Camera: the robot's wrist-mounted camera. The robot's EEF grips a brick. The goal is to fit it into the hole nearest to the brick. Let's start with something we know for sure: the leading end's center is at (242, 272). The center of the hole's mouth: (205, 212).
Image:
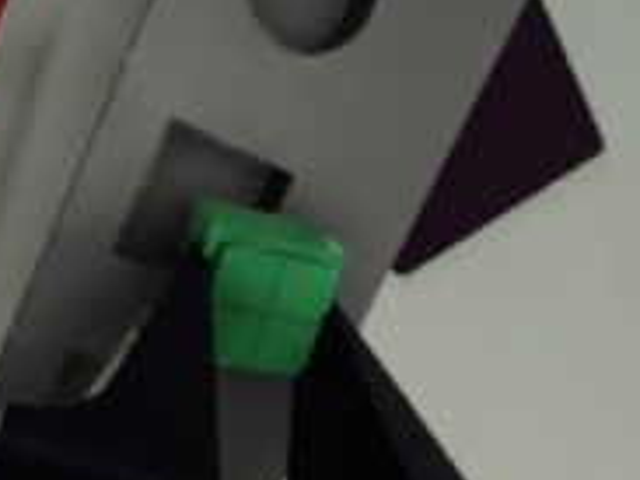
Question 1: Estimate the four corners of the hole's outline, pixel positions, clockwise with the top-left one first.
(170, 115), (294, 175), (236, 299), (110, 252)
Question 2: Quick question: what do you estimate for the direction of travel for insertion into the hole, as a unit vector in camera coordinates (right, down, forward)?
[-0.38, -0.32, 0.87]
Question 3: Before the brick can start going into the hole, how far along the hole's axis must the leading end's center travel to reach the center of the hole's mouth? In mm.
3.9 mm
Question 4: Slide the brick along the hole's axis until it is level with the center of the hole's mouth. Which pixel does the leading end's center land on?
(237, 267)
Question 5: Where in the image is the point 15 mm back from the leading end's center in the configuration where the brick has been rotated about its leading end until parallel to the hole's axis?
(264, 292)
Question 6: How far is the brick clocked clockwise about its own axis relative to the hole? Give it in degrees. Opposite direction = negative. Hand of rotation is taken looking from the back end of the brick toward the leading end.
-11.0
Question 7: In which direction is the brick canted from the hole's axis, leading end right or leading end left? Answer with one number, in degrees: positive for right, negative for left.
+7.6
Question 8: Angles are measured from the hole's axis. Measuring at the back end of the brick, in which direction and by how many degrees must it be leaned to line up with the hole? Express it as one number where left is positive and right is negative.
-7.6°
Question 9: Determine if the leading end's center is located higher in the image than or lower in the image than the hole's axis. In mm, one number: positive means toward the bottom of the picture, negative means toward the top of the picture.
+14.6
